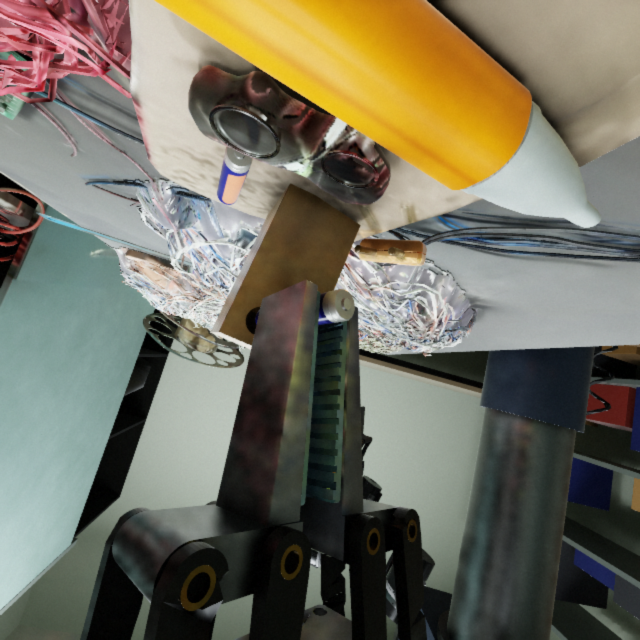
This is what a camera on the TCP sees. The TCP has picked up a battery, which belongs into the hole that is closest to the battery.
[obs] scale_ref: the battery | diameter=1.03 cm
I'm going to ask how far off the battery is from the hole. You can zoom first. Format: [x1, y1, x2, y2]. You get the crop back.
[210, 280, 310, 380]
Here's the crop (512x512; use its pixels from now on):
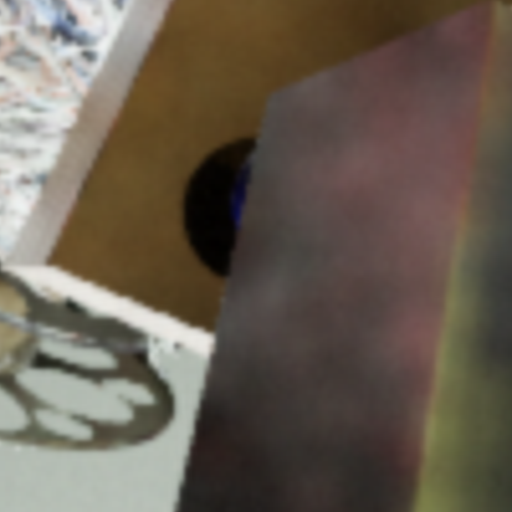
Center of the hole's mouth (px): (258, 212)
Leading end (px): (283, 207)
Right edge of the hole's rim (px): (331, 213)
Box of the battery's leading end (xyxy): [228, 143, 335, 270]
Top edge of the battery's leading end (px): (280, 143)
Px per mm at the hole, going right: 11.8
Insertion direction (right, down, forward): [-0.40, 0.04, 0.92]
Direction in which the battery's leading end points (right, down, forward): [-0.70, 0.12, 0.71]
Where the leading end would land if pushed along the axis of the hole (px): (265, 209)
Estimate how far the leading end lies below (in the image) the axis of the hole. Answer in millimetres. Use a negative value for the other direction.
0
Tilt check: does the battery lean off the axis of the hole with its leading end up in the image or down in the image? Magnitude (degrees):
Unclear from this view: probably between 10 degrees up and 33 degrees down. I'd look again from closer, or from another side.
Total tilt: 22 degrees
